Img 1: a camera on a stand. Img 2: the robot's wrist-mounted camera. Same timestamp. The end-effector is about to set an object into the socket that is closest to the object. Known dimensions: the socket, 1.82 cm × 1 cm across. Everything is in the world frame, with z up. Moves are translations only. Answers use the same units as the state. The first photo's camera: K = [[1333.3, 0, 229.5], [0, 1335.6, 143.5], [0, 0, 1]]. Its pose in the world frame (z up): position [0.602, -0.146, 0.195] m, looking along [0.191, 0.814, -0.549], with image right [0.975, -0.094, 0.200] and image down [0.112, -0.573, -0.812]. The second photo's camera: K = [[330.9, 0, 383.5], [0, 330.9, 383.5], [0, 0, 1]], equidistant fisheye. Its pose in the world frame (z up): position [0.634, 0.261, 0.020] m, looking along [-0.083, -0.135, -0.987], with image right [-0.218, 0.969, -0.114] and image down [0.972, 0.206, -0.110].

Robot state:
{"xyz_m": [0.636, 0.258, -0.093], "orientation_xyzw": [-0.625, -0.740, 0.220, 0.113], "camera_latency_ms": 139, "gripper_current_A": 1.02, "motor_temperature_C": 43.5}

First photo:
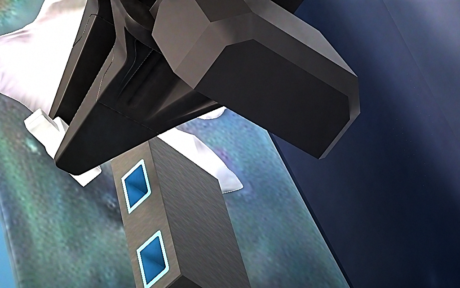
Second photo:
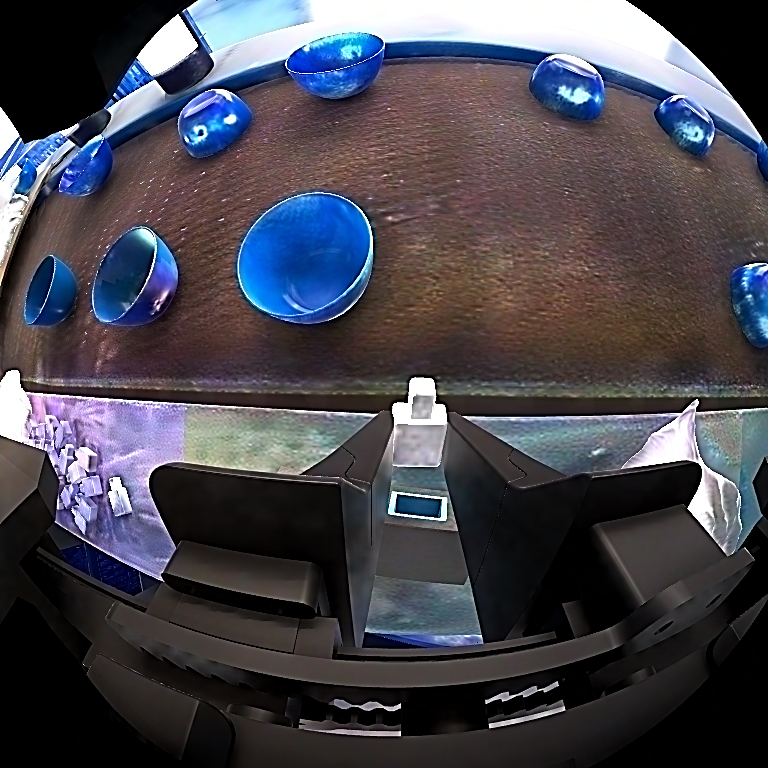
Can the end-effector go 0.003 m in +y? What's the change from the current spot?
[0.000, 0.003, 0.000]
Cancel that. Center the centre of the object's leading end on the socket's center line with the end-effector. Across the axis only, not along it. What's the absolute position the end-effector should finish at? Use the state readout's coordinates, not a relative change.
[0.637, 0.262, -0.090]
